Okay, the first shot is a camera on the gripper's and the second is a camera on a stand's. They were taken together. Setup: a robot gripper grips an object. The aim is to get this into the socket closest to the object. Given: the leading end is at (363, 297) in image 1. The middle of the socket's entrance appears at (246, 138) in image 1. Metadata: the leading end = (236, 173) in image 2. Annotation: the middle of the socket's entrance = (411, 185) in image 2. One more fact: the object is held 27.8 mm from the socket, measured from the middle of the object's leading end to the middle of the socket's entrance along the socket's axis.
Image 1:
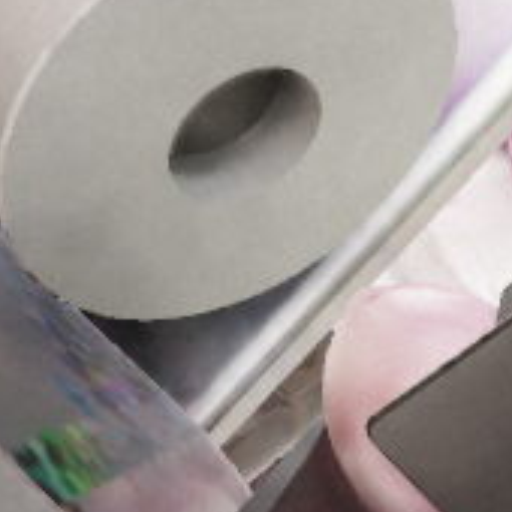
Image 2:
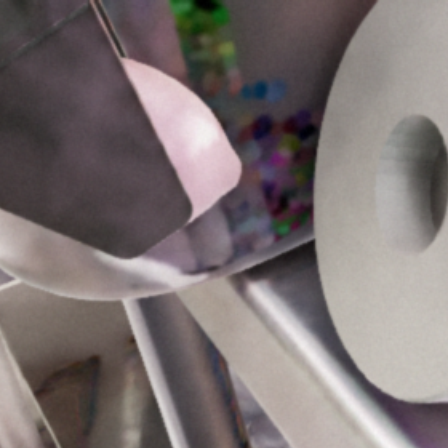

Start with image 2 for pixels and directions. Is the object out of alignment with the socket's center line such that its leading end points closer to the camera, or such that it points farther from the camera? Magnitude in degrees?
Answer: Farther, 3°

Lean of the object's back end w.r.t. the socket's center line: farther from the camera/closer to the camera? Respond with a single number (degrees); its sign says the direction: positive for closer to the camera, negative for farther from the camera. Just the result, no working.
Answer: +3

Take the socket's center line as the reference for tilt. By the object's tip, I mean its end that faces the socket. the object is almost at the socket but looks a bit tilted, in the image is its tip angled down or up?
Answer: its tip is angled down.

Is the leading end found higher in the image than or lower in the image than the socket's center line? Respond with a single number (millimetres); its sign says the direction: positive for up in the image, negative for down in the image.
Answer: 0.0

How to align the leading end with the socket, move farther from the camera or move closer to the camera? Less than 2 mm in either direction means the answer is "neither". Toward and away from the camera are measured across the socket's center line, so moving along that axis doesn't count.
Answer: neither
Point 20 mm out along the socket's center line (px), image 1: (328, 246)
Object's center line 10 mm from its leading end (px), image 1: (408, 360)
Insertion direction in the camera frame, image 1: [-0.55, -0.60, 0.58]
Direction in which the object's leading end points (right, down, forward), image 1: [-0.50, -0.55, 0.67]
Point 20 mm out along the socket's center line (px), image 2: (289, 177)
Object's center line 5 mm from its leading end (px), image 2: (204, 166)
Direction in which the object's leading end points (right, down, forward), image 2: [0.82, 0.13, 0.56]
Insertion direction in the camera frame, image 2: [0.86, 0.02, 0.51]
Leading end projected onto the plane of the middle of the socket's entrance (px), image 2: (409, 185)
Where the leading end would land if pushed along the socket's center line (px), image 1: (245, 140)

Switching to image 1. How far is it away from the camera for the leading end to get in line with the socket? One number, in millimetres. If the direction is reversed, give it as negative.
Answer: -0.2

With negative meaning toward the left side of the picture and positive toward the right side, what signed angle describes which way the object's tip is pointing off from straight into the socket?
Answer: +2°

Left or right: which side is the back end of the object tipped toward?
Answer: Left
